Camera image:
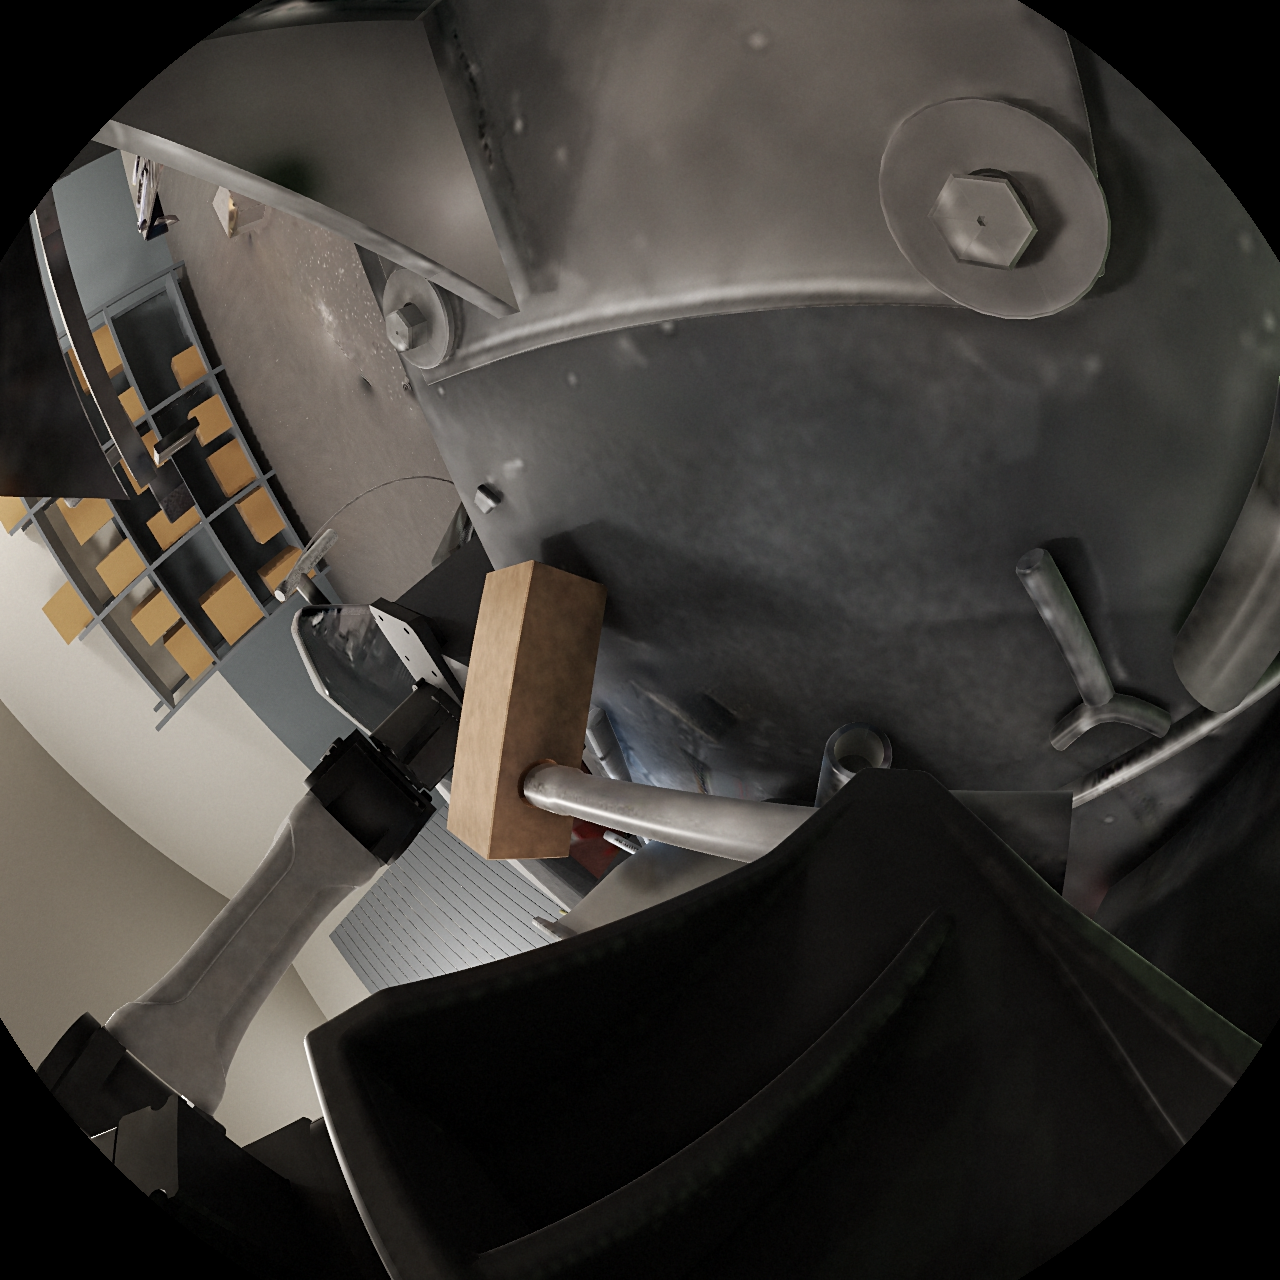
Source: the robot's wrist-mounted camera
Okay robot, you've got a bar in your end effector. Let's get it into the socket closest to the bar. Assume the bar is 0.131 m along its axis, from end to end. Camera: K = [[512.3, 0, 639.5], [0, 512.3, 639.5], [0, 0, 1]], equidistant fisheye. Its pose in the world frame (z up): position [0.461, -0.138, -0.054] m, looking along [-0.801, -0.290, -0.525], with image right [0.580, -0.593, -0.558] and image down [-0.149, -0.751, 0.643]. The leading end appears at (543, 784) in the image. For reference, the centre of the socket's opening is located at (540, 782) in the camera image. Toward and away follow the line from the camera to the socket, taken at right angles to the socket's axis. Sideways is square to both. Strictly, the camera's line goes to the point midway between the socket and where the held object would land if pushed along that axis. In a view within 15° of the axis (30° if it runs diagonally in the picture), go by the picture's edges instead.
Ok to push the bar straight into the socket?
Not yet. Tilt the bar's rear end 4° toward the bottom of the picture and 3° further from the camera, pivoting on its leading end. Then push it straight in.
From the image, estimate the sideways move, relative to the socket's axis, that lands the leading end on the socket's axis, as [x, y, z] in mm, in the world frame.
[0.0, 0.0, -0.1]
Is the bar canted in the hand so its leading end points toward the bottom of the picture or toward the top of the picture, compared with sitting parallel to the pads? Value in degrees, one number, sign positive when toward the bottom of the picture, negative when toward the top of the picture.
1
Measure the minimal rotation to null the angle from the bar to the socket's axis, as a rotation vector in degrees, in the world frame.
[0, -2, -4]
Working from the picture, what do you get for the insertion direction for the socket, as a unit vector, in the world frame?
[-0.99, 0.17, 0.00]
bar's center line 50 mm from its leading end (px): (660, 811)
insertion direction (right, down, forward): [-0.67, 0.02, 0.74]
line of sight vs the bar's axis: 32°
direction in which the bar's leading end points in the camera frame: [-0.66, 0.10, 0.74]
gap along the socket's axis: 2 mm
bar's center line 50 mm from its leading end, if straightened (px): (663, 827)
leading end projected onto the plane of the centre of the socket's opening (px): (540, 783)
